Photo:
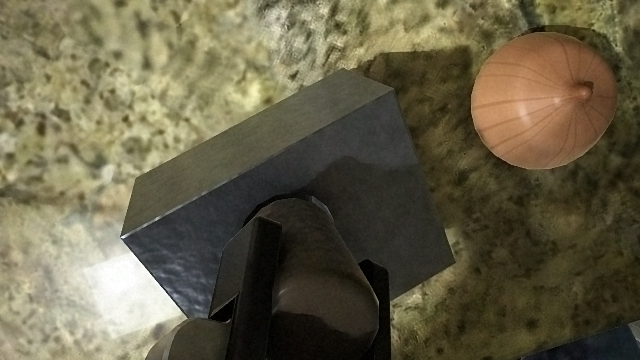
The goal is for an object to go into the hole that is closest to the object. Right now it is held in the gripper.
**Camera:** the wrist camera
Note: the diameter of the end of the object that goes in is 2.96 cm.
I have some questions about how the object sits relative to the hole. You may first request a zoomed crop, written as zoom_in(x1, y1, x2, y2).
zoom_in(140, 80, 420, 360)
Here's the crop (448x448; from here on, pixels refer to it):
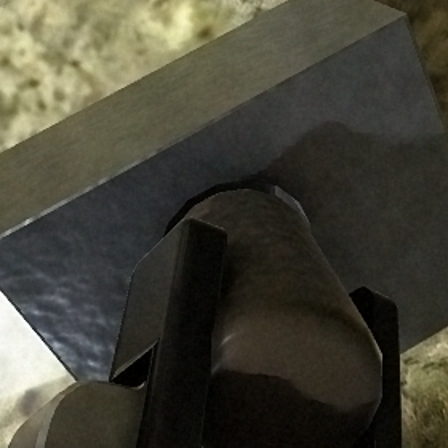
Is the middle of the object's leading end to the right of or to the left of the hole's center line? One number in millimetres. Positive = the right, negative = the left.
0.0
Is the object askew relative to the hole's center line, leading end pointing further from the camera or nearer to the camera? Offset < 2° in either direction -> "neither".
Further
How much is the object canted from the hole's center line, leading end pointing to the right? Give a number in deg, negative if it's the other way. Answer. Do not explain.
+2
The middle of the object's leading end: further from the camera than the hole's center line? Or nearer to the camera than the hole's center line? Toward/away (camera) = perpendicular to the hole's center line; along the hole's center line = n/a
Nearer
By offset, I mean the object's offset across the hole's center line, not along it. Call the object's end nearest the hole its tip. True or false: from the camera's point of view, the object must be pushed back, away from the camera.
True
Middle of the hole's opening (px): (237, 251)
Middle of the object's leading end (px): (236, 249)
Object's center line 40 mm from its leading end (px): (281, 371)
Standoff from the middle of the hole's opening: 1.9 mm
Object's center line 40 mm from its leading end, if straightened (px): (294, 376)
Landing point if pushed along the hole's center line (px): (234, 244)
